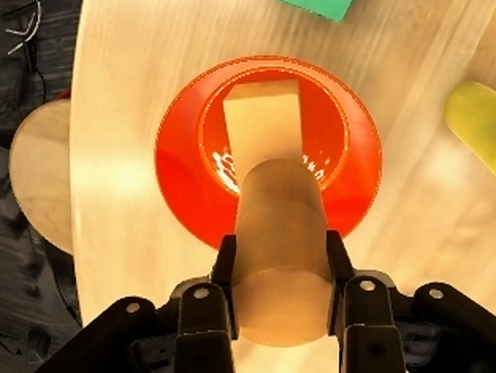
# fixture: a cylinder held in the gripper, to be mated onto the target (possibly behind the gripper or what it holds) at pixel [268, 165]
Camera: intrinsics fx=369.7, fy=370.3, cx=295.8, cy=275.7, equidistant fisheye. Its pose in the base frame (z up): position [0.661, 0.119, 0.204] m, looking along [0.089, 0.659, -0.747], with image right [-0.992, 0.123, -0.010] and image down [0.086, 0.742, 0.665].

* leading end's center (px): (280, 194)
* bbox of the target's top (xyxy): [222, 93, 307, 227]
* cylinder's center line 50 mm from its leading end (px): (283, 259)
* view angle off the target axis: 25°
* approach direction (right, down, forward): [0.01, -0.66, 0.75]
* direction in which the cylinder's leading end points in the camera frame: [-0.06, -0.66, 0.75]
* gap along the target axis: 24 mm
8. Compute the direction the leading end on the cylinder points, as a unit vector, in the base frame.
[0.07, -0.01, -1.00]
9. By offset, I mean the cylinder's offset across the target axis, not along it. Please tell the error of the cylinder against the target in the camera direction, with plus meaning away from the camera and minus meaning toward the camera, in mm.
+3 mm
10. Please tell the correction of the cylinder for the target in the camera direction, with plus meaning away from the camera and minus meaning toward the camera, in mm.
-3 mm
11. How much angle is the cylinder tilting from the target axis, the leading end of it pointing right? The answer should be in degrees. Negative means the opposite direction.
-4
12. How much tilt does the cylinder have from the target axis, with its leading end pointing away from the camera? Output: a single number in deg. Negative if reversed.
1
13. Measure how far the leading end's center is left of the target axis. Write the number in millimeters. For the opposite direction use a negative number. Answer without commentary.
-8
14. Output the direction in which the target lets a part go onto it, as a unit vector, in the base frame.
[0.00, 0.00, -1.00]
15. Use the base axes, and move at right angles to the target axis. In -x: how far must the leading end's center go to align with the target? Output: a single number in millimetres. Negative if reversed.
-7
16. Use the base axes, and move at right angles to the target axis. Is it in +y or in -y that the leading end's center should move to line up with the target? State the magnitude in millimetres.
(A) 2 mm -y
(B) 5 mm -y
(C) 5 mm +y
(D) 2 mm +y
B
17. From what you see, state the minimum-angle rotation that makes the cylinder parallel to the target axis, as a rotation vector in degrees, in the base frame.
[0, 4, 0]
